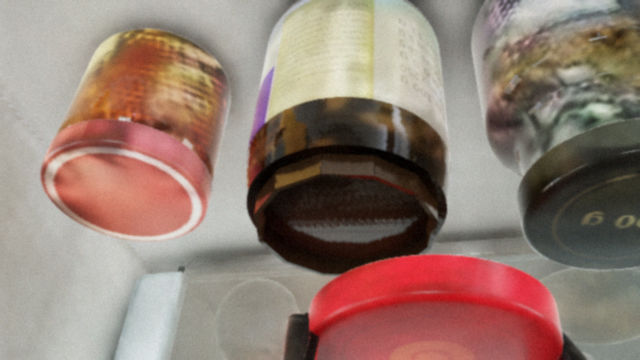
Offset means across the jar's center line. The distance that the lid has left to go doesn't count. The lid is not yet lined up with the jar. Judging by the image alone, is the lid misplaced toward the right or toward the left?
Toward the right
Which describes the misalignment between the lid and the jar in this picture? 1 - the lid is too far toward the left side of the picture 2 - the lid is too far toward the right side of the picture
2
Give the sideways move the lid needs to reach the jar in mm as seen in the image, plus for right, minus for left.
-24 mm
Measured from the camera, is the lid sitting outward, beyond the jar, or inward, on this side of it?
Inward
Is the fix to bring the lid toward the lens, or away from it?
Away from the lens, 6 mm.
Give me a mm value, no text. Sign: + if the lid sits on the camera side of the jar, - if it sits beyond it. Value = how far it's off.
6
